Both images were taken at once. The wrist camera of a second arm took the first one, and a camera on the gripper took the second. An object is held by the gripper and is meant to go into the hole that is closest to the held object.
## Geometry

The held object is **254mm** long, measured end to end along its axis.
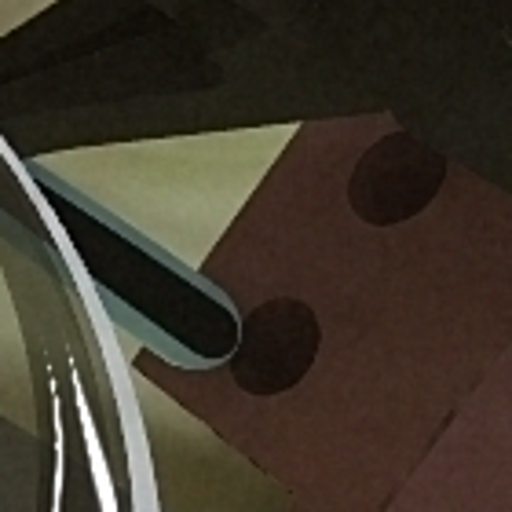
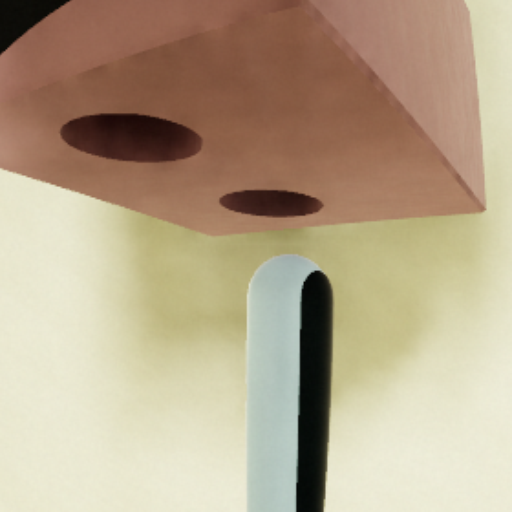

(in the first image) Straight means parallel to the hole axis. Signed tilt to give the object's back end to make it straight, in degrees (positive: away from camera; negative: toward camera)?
+2°
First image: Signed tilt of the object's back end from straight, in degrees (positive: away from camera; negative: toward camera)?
-2°
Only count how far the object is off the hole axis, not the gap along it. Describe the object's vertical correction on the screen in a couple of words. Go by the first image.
Move it up
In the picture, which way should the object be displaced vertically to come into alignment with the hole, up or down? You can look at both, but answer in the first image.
Up
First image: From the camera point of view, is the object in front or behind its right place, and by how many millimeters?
In front, 1.2 mm
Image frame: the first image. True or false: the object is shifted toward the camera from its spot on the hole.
True
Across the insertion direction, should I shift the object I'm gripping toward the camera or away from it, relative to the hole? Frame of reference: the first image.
I should shift it away from the camera.
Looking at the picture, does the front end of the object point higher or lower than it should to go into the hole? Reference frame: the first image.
lower
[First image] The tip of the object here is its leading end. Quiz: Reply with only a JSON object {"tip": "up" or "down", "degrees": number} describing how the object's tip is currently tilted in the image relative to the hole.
{"tip": "down", "degrees": 4}
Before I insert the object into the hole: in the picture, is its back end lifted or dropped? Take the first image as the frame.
Lifted
